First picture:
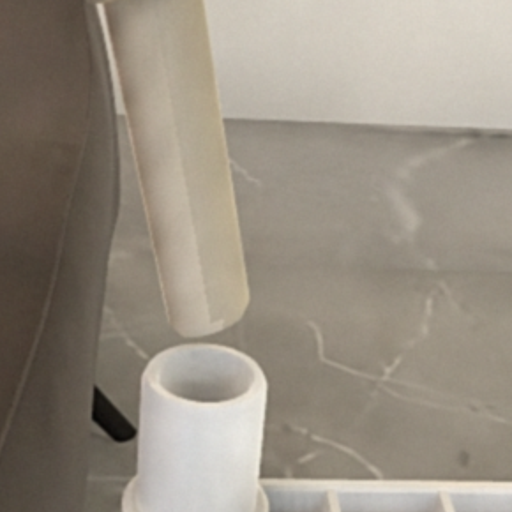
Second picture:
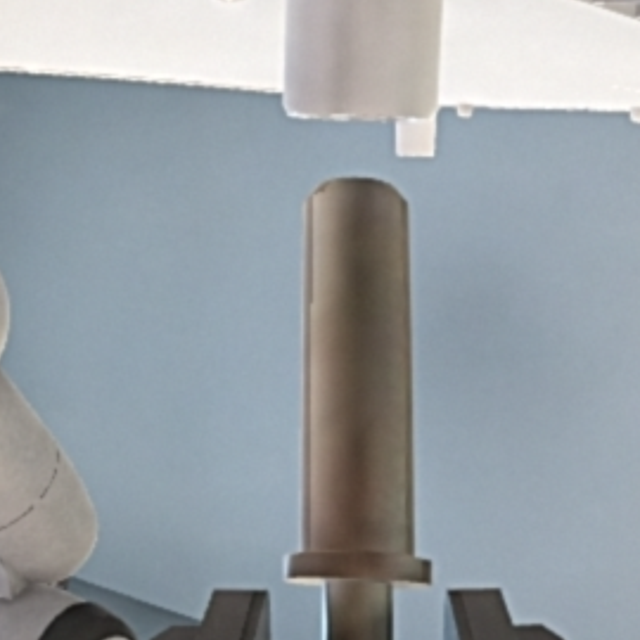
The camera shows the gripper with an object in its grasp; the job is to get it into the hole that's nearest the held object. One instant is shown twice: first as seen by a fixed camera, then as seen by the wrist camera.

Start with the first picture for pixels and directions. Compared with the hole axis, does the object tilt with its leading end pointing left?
no
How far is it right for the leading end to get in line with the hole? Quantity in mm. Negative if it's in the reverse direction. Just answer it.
-0.3
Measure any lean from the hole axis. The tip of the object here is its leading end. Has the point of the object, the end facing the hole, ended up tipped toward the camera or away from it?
Toward the camera
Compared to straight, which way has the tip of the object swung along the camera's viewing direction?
Toward the camera
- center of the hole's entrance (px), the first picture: (204, 374)
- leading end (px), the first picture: (210, 325)
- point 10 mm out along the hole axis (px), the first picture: (208, 319)
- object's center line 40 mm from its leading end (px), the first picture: (151, 50)
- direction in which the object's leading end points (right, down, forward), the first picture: [0.22, 0.84, 0.49]
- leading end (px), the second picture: (355, 188)
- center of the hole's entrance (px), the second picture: (359, 117)
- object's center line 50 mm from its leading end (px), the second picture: (344, 574)
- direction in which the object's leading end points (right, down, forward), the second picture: [0.03, -0.99, 0.15]
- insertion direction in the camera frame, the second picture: [0.03, -0.98, -0.18]
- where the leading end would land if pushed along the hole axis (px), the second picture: (358, 117)
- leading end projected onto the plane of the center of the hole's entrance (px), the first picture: (206, 375)
